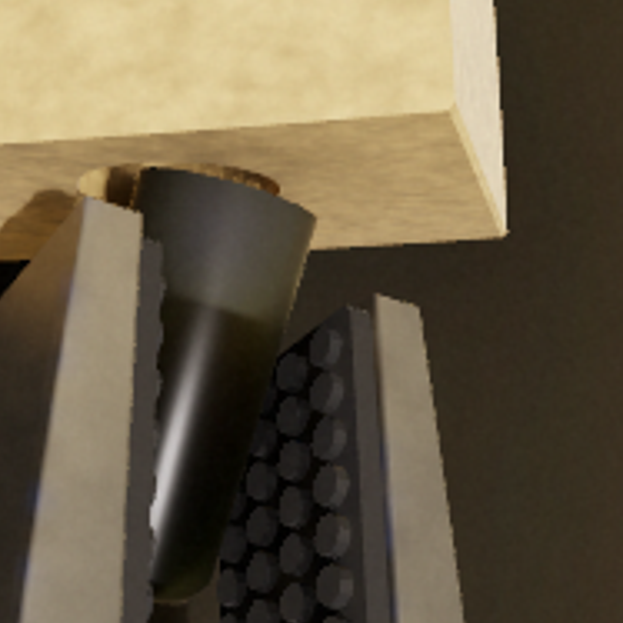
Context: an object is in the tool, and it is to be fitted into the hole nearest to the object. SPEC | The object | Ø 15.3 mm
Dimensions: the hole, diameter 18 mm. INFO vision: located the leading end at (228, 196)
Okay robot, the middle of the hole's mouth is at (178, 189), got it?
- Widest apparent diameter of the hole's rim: 204 px
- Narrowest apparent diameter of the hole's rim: 50 px
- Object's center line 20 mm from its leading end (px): (163, 428)
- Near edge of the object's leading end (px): (228, 180)
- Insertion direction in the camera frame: [0.00, -0.93, 0.37]
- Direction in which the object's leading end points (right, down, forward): [0.26, -0.92, 0.30]
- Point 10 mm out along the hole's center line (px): (175, 300)
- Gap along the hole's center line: 2.1 mm
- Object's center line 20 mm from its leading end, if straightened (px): (225, 437)
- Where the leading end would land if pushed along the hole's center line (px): (228, 172)

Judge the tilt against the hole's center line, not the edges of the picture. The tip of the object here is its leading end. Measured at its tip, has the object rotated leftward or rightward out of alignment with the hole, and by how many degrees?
Rightward, 14°

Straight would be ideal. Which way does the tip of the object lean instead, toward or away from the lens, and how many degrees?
Toward the lens, 4°

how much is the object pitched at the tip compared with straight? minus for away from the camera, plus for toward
+4°

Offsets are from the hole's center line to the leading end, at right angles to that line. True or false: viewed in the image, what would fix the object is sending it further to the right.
False

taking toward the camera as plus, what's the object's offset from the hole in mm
+6.2 mm

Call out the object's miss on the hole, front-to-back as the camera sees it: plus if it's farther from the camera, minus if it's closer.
-6.2 mm
